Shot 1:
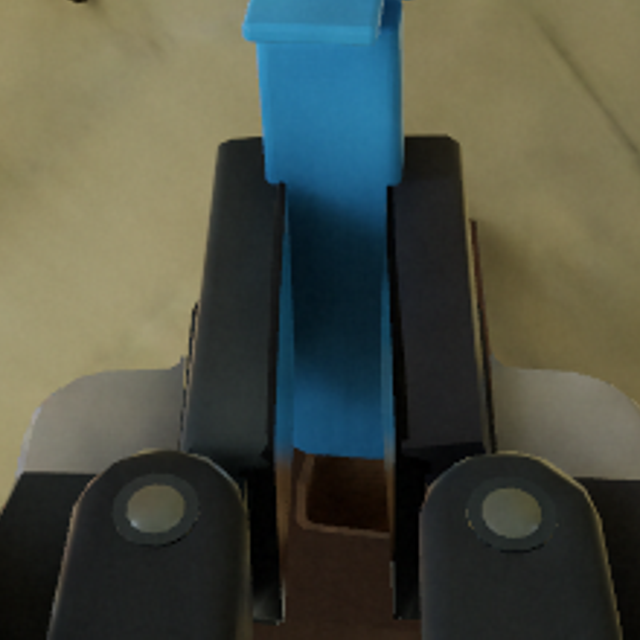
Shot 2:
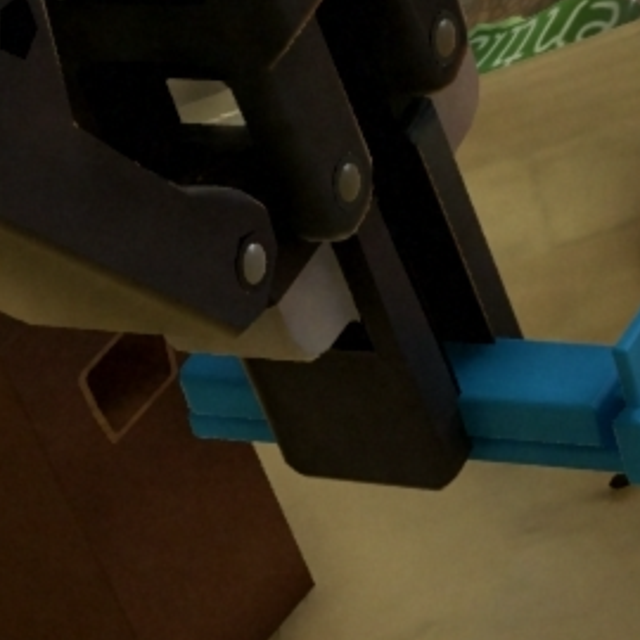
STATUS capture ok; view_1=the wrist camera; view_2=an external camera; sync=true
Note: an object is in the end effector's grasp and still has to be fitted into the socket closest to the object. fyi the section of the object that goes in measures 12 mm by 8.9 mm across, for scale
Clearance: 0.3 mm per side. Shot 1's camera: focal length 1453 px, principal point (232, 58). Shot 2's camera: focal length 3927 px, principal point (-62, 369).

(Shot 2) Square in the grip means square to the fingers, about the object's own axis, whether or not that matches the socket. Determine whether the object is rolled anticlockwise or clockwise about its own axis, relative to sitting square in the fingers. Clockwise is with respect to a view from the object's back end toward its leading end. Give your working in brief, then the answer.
Across its leading end, its midline runs from (193, 346) to (215, 409)
Square in the fingers, that would run from (191, 349) to (216, 407)
So it's rolled about 5° clockwise
Answer: Clockwise
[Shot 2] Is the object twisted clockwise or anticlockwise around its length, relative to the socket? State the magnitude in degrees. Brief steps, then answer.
Across its leading end, its midline runs from (193, 346) to (215, 409)
Matched to the socket, that would run from (191, 349) to (217, 407)
So it's rolled about 6° clockwise
Answer: Clockwise, 6°
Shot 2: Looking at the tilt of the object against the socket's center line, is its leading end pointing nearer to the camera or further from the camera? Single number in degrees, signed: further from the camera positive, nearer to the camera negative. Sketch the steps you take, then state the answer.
Leading end at (204, 378)
50 mm back along its center line: (602, 407)
If it were straight, that would be at (559, 466)
The difference has a component of 34.0 px further from the camera
At about 5.5 px/mm, that's 34.0 / 5.5 = 6.2 mm
Its back end leans asin(6.2 / 50) = 7° that way, so its leading end points nearer to the camera
Answer: -7
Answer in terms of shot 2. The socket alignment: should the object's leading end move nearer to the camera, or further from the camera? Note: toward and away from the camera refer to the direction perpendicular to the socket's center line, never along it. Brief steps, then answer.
Shot 2: leading end at (204, 378), socket at (131, 371)
Shot 1: leading end at (348, 426), socket at (365, 491)
Let g be the gap along the axis, d the offset away from shot 2's camera, and s the offset downward in shot 2
s ≈ -1.3 mm
In shot 2 it looks 8.2 mm out along the axis: 0.75 g + 0.66 d = 8.2
In shot 1 it looks -3.4 mm across the axis (right is positive): -0.79 d + 0.61 s = -3.4
Solving: g = 8.0 mm, d = 3.3 mm
Answer: Nearer
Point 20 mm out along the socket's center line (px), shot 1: (400, 363)
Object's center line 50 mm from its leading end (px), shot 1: (331, 25)
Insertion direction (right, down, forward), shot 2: [-0.70, -0.18, 0.69]
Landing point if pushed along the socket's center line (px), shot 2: (152, 365)
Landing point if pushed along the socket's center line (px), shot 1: (336, 474)
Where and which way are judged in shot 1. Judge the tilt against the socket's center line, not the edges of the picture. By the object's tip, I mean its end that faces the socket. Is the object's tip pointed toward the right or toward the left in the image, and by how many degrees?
Toward the right, 11°
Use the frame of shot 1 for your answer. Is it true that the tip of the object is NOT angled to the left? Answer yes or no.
yes
